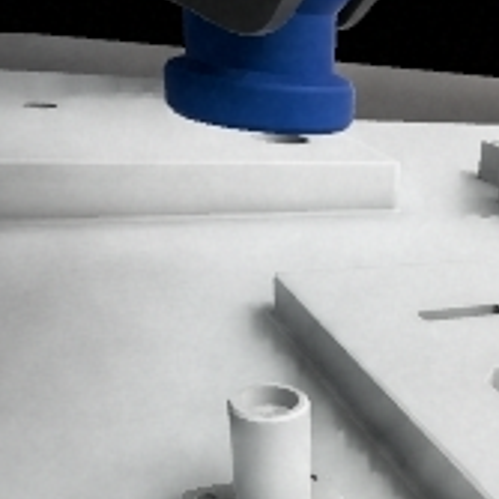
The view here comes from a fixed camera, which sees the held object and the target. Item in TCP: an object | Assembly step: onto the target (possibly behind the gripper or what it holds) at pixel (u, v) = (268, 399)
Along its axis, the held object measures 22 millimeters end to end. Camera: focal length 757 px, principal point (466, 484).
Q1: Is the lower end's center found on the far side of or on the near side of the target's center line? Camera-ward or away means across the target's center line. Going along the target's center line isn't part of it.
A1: Near side
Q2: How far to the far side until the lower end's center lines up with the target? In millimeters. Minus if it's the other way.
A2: 3.7
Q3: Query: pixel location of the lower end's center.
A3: (262, 117)
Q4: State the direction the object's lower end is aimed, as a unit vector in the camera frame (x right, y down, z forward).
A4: [-0.13, 0.83, 0.54]
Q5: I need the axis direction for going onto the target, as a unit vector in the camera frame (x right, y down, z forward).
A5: [-0.10, 0.83, 0.54]
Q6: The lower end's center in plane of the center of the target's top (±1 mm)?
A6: No
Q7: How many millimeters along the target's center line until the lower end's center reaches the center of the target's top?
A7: 27.5 mm
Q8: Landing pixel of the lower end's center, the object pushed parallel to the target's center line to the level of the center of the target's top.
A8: (274, 416)
